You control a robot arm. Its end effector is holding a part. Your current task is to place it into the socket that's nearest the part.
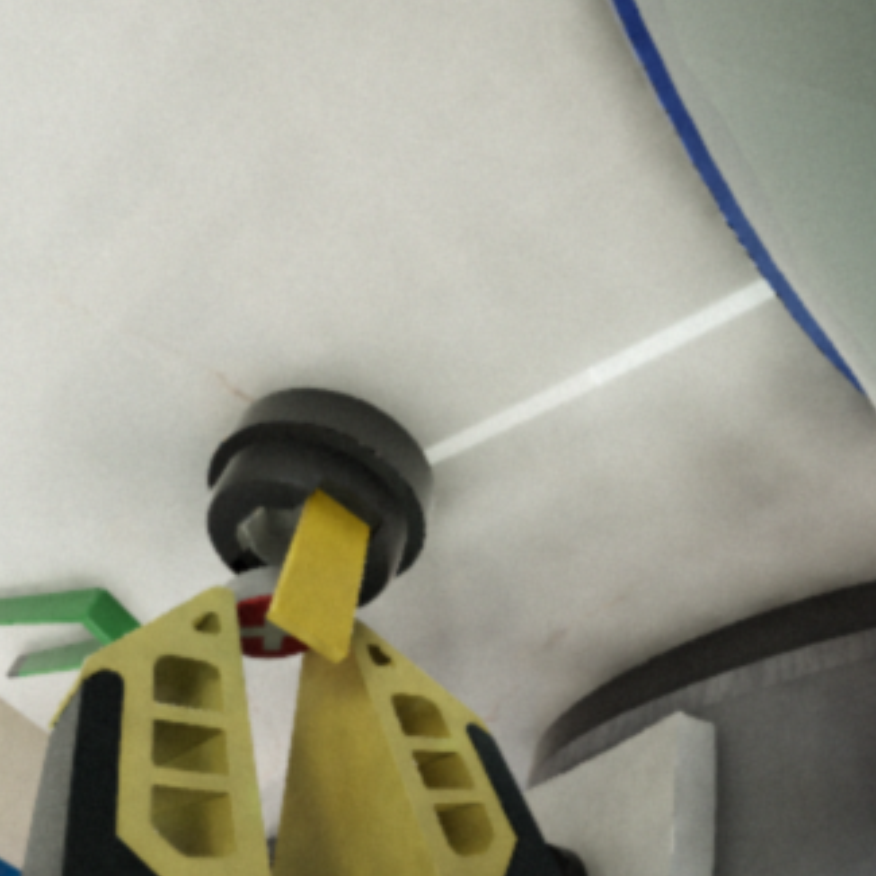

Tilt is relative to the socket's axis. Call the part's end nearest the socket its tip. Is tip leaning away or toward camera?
away
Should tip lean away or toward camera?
toward
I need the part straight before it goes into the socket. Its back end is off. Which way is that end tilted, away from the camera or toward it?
Toward the camera.
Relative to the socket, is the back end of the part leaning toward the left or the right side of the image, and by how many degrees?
Toward the right side, 23.6 degrees
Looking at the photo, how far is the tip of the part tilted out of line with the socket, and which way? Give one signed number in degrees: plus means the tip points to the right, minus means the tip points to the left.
-23.6°
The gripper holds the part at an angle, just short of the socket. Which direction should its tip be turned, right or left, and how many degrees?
Right, 23.6 degrees
